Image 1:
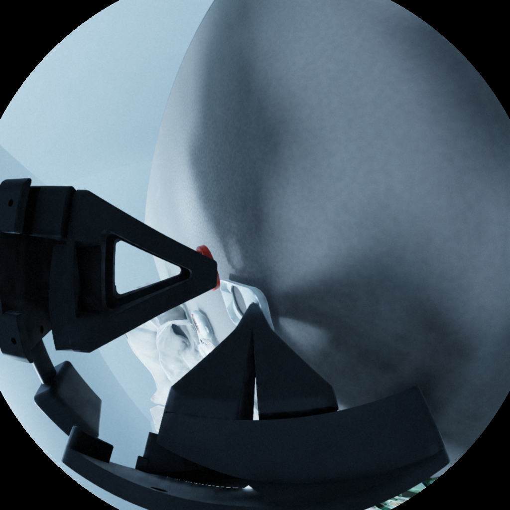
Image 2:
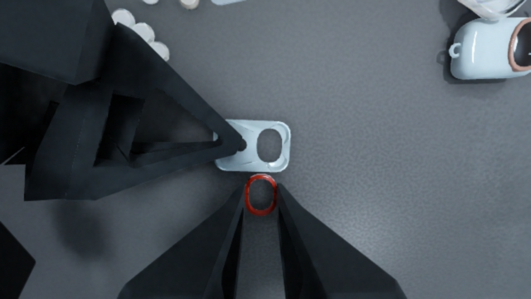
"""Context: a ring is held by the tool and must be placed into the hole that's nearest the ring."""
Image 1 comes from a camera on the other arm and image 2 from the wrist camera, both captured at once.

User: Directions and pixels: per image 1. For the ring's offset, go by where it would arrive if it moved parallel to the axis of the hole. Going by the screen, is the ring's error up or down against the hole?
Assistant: The error is up on the screen.
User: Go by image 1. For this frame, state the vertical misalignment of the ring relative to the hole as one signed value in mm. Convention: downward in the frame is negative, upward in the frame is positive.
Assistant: +31.6 mm
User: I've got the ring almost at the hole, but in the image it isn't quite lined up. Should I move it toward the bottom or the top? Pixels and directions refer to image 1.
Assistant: bottom
